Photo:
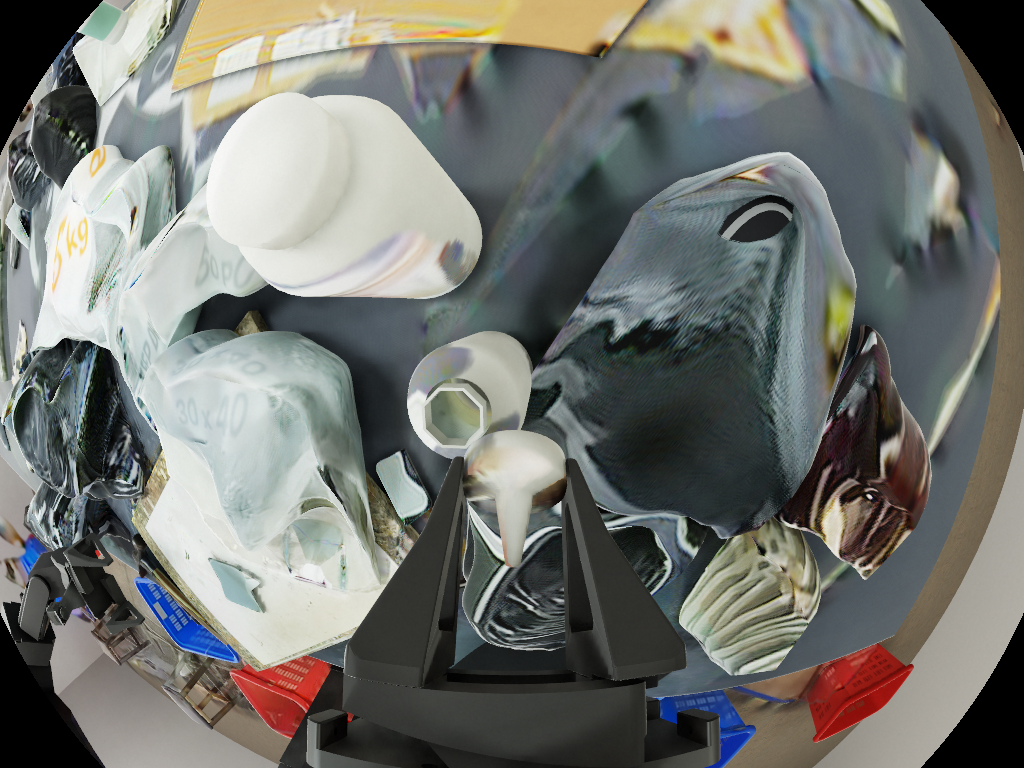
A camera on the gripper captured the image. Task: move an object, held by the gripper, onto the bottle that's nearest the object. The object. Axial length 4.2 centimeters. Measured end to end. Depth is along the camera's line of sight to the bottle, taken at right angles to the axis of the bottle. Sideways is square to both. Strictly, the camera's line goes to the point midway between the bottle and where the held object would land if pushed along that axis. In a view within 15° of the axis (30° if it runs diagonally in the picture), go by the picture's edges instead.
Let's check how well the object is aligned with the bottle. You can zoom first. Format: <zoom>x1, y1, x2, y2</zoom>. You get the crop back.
<zoom>300, 320, 660, 680</zoom>
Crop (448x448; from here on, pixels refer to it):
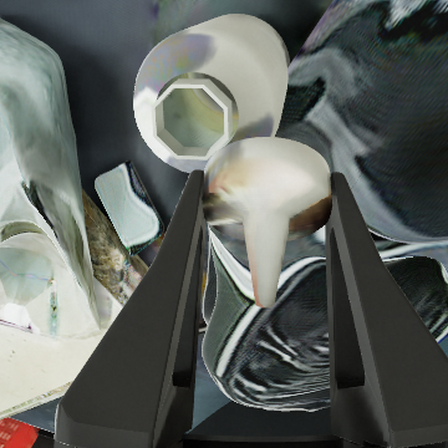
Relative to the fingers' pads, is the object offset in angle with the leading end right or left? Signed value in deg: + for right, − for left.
1
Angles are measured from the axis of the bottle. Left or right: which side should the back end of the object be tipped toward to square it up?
Left
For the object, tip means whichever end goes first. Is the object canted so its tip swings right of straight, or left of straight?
Left
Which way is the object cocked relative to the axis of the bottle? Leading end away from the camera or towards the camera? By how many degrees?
27 deg towards
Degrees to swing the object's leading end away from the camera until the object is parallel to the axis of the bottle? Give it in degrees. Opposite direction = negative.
27
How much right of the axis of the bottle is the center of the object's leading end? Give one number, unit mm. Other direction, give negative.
30.8
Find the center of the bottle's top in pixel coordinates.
(189, 122)
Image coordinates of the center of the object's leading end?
(267, 175)
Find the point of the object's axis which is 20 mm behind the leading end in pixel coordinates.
(266, 234)
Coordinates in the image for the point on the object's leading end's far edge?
(239, 204)
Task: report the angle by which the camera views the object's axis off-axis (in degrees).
54
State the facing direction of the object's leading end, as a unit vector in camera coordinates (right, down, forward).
[0.02, -0.67, 0.74]
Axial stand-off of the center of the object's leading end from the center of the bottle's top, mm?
36.4 mm
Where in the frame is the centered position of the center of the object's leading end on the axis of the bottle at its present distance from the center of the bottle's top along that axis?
(161, 157)
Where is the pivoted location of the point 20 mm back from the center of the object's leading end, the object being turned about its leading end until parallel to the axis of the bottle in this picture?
(261, 205)
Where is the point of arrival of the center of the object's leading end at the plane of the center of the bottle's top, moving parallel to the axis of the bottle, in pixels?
(275, 137)
